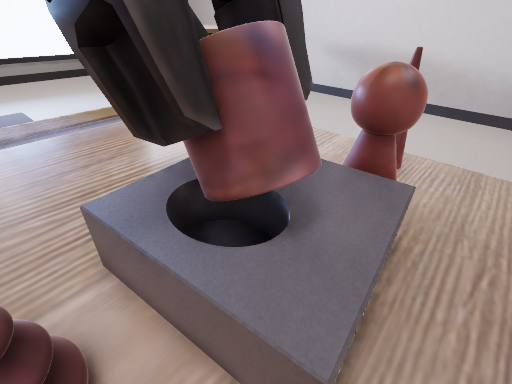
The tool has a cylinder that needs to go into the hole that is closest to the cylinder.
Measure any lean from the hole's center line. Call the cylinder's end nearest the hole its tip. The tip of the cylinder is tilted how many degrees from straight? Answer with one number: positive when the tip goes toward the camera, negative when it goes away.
+19°
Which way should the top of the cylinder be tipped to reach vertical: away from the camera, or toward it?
toward
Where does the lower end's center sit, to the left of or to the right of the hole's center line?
Right
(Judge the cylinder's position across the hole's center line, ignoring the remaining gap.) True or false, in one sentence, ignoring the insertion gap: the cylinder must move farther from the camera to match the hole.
True, it must move farther from the camera.
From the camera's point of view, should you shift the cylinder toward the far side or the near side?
The far side
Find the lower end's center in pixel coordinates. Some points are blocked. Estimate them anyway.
(260, 180)
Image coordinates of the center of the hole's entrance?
(227, 204)
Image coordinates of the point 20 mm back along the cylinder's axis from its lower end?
(242, 120)
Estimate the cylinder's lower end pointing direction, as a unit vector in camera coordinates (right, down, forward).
[0.30, 0.92, 0.25]
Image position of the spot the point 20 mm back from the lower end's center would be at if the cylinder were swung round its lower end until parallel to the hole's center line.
(263, 120)
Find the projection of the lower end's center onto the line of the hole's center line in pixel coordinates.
(226, 176)
